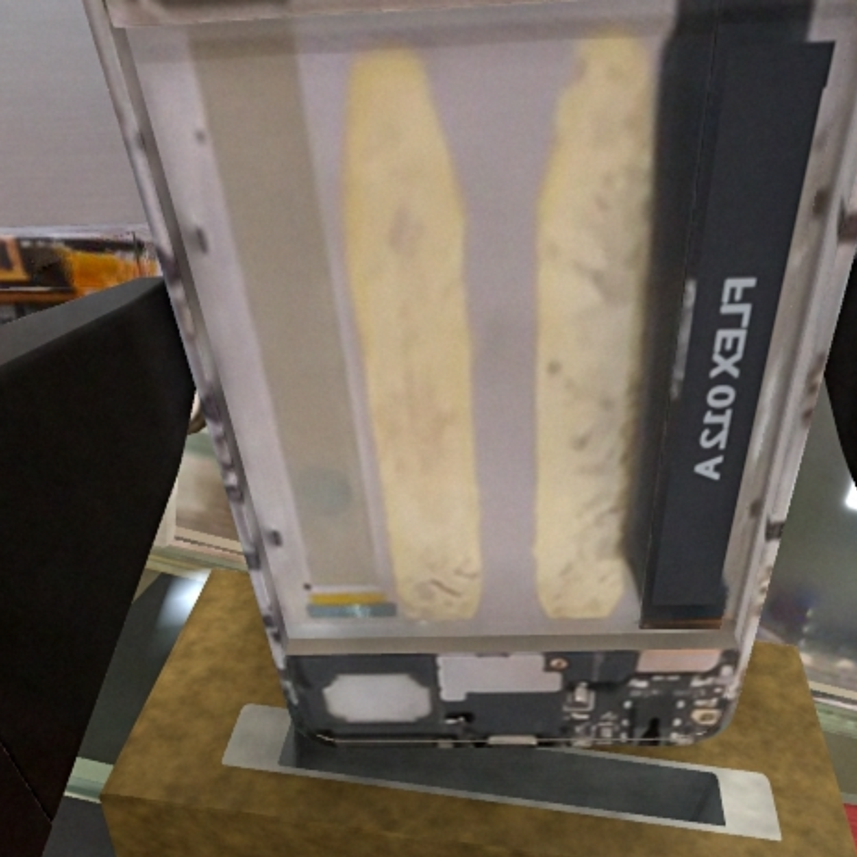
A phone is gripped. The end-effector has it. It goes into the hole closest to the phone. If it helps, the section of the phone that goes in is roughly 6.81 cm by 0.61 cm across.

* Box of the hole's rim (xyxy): [276, 715, 726, 826]
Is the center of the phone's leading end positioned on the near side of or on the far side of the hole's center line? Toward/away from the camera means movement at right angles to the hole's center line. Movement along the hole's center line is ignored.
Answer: Far side
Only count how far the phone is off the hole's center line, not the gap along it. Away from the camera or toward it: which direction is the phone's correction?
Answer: Toward the camera.
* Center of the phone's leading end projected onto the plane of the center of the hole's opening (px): [503, 760]
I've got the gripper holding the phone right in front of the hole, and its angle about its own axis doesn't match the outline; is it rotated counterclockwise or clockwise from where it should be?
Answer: It's rotated 4° counterclockwise from where it should be.
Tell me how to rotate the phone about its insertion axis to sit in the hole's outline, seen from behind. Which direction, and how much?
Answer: Clockwise, 4 degrees
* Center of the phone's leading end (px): [508, 733]
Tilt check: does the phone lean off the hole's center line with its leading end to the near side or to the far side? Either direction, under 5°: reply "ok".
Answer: ok
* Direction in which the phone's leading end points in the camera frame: [0.06, 0.73, 0.68]
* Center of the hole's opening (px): [502, 769]
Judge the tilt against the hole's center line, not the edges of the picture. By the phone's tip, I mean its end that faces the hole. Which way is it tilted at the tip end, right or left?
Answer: right
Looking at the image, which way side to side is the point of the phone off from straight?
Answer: Right
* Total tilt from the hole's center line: 9°
